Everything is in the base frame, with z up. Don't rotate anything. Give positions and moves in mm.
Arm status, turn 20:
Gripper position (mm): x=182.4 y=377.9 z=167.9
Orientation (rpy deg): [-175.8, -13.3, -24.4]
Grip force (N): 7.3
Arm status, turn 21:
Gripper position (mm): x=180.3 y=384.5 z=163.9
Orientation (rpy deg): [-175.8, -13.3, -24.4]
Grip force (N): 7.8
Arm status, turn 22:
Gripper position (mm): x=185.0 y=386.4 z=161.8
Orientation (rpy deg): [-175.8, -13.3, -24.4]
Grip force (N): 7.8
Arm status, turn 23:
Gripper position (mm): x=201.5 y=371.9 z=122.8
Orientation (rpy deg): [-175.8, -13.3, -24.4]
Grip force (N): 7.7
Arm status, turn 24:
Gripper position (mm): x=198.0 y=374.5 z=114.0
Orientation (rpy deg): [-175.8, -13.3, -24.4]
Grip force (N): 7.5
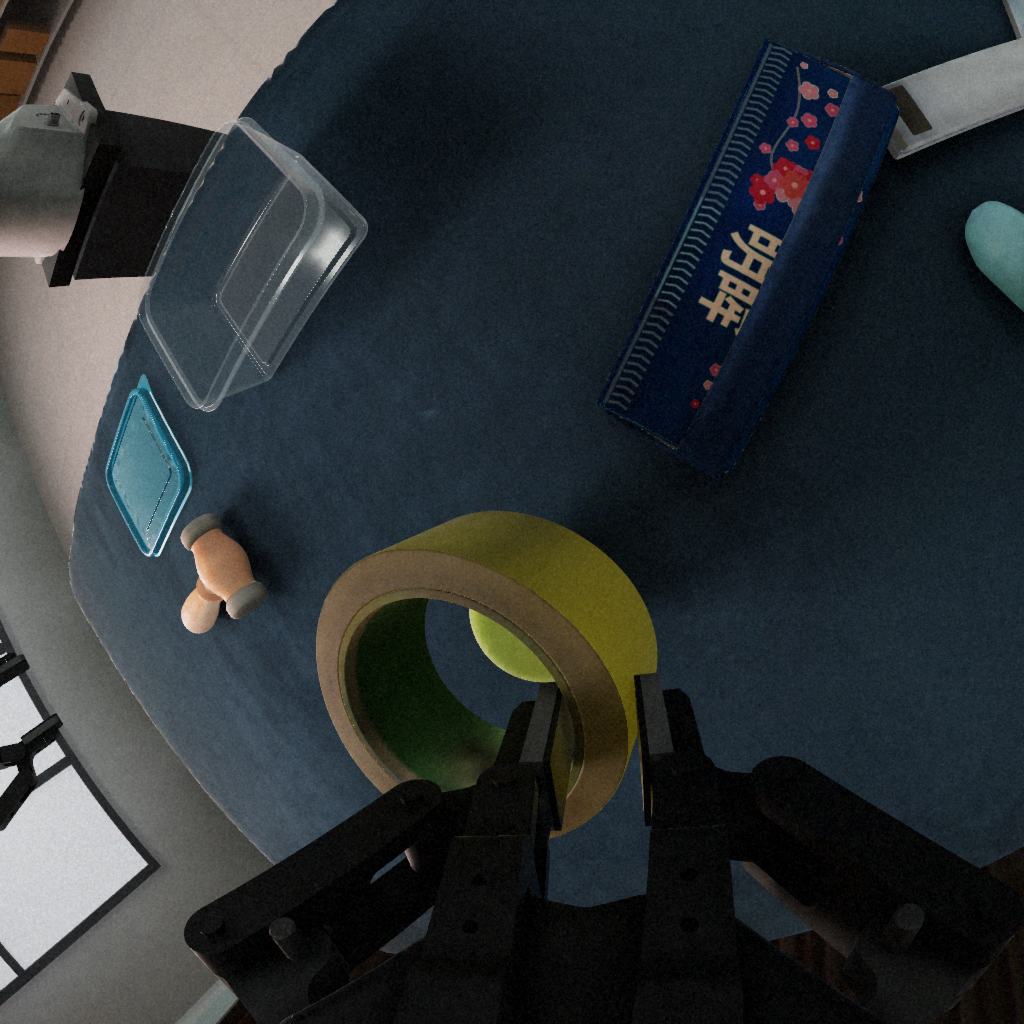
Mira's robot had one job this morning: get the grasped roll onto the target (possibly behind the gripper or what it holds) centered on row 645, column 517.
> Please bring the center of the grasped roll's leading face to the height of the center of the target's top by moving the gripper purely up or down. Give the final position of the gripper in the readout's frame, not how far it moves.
x=198.0 y=374.5 z=106.4
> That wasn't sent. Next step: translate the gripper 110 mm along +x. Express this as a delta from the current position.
x=110.0 y=0.0 z=0.0
